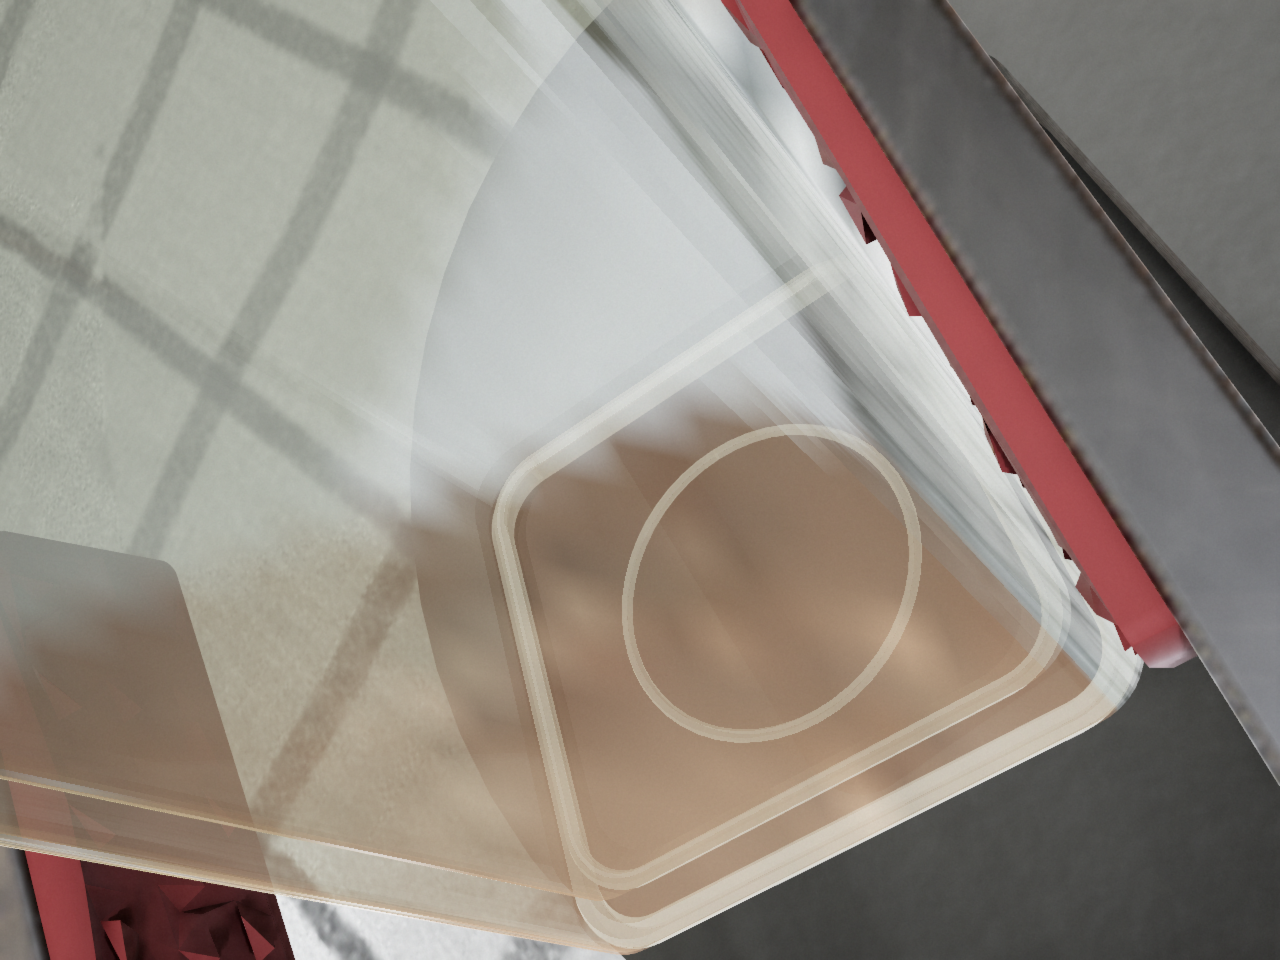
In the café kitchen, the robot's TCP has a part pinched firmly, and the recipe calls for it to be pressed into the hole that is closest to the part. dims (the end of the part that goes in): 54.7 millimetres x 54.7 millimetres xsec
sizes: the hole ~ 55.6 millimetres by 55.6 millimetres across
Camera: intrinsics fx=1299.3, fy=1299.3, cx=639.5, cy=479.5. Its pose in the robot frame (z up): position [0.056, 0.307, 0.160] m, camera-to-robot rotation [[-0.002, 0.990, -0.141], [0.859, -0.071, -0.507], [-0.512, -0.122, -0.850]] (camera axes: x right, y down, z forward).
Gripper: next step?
Tilt the part's back end 15° toward the bottom of the picture and 10° toward the viewer, pivoting on its leading end. Twist it 6° anticlockwise, as seen from its back end. Shift the part 1.84 cm toward the top of the picture and 0.44 cm toward the viewer. Then guide it straight in.
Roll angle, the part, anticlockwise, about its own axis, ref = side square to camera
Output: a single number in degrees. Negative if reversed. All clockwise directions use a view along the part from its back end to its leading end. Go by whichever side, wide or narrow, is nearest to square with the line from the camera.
-28
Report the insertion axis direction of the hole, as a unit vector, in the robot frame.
[0.00, 0.00, -1.00]
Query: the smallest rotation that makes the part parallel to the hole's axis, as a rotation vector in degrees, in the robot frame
[-4, 17, 0]
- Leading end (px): (765, 577)
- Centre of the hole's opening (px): (905, 416)
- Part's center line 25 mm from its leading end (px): (612, 467)
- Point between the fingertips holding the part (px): (386, 317)
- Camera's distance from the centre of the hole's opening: 12.9 cm
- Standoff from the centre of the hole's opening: 1.07 cm
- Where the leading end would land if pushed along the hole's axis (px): (811, 584)
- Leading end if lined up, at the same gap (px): (865, 397)
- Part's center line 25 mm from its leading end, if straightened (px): (624, 558)
